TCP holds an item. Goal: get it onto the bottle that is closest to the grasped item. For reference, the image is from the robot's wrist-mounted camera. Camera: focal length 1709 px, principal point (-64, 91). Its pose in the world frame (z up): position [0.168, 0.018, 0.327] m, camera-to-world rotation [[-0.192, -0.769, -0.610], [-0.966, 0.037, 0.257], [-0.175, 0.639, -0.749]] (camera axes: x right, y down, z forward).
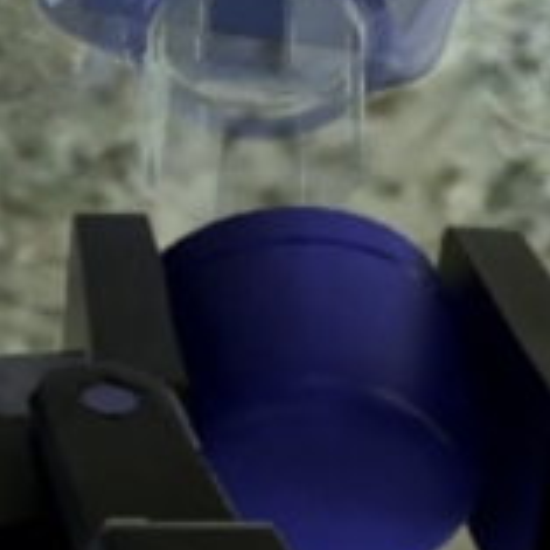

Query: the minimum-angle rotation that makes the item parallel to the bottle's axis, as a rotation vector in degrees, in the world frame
[-8, 0, 0]
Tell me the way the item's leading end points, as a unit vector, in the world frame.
[0.01, 0.13, -0.99]
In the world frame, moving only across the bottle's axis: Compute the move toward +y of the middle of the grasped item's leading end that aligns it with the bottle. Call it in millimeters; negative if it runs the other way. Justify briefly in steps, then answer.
Move to the right ≈ -4.1 mm, along [-0.10, -0.99, 0.00]
Move further from the camera ≈ 0.4 mm, along [-0.99, 0.10, 0.00]
y: -4.1 × -0.99 + 0.4 × 0.1 = 4.1 mm
Answer: 4.1
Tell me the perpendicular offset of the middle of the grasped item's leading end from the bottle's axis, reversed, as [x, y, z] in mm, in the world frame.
[0.0, 4.1, 0.0]
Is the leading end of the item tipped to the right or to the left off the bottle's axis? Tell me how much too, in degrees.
8 deg left
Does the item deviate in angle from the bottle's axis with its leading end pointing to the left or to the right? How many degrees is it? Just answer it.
8 deg left
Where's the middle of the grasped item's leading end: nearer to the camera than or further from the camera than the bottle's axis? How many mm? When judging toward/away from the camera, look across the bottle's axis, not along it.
0.4 mm nearer
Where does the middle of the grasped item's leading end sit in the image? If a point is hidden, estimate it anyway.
(283, 322)
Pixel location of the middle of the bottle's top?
(250, 154)
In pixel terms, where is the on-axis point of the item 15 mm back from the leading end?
(301, 441)
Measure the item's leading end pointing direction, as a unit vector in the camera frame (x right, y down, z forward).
[0.05, -0.63, 0.77]
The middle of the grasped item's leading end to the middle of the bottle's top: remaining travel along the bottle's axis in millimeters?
25.1 mm
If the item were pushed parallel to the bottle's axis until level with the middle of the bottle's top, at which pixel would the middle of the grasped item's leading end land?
(288, 154)
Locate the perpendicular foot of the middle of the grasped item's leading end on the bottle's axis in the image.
(241, 322)
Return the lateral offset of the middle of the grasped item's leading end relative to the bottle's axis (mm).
4.1
